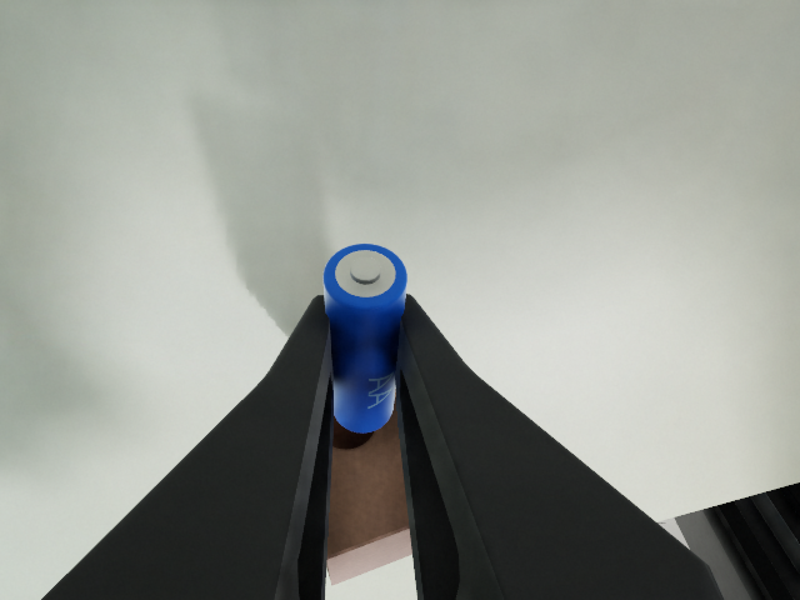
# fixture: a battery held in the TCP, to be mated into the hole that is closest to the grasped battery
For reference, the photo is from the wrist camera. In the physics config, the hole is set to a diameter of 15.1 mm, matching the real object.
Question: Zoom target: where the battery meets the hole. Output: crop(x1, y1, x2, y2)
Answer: crop(180, 270, 430, 520)
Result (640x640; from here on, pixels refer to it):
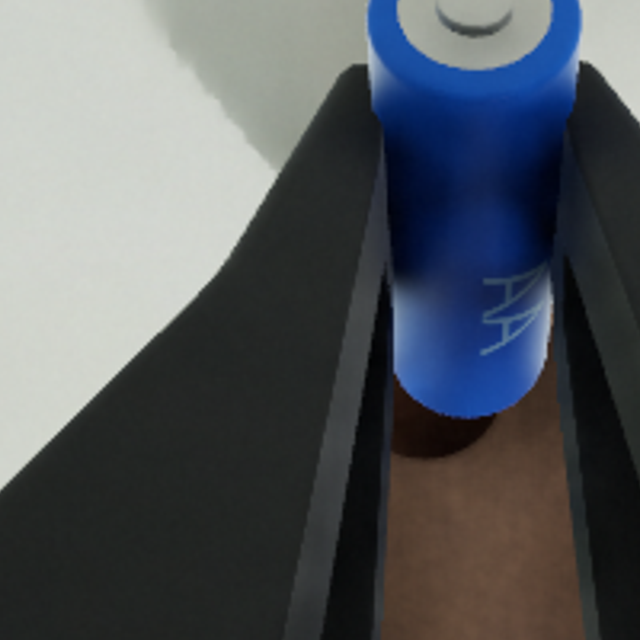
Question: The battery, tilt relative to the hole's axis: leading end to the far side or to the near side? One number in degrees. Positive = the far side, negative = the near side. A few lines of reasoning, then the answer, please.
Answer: If it were straight, the battery would be seen about 25° from end-on
It's seen about 26° from end-on
Its rear end leans 26 - 25 = 1° to the far side, so its leading end points to the near side
=> -1
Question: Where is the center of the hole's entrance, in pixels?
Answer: [426, 385]
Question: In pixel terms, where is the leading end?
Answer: [468, 349]
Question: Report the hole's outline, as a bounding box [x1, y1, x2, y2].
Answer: [349, 315, 503, 458]
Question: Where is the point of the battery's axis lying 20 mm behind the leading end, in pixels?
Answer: [470, 236]
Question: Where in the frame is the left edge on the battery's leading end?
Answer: [389, 351]
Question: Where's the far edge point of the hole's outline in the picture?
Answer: [426, 314]
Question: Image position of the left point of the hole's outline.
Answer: [348, 387]
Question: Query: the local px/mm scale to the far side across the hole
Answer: 9.5
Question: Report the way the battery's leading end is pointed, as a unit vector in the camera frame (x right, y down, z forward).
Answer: [-0.06, 0.59, 0.80]
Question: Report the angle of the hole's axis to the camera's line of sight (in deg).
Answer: 23°
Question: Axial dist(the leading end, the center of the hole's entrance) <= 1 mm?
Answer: No
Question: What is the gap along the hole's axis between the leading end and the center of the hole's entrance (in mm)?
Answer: 12.5 mm
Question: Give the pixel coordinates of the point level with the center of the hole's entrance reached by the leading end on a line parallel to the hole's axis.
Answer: [467, 403]
